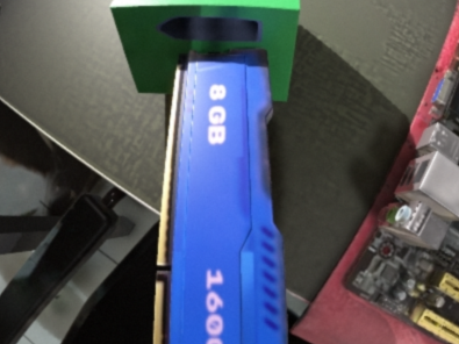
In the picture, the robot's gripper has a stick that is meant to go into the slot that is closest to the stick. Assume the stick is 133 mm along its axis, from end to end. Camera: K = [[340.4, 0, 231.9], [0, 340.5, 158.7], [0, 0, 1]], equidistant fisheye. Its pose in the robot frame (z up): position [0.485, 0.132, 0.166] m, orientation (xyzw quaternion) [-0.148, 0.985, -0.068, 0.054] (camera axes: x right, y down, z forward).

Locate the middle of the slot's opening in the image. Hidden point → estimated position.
(207, 28)

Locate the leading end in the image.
(222, 53)

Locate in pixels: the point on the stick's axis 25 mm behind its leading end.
(221, 104)

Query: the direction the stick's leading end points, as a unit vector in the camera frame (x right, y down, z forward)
[-0.01, -0.87, 0.49]

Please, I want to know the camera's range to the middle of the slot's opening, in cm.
12.9 cm

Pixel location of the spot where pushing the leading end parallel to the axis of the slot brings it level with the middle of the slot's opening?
(223, 46)

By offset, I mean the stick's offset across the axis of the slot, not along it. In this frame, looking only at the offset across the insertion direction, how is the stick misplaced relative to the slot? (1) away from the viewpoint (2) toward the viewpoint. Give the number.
1

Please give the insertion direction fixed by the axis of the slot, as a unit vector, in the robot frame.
[0.20, -0.90, -0.39]

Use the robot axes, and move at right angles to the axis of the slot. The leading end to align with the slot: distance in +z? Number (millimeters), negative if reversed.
+7.9

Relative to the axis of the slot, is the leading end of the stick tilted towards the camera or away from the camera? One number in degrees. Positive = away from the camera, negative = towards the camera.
0

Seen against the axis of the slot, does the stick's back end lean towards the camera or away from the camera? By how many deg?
0 degrees

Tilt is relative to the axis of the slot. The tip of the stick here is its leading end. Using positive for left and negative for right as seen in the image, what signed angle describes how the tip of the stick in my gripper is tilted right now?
7°

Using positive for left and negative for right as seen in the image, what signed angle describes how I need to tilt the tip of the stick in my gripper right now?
-7°

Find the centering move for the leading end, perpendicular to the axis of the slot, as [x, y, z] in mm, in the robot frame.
[5.9, -2.1, 7.9]

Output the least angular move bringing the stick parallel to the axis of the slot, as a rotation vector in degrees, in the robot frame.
[2, 3, -6]
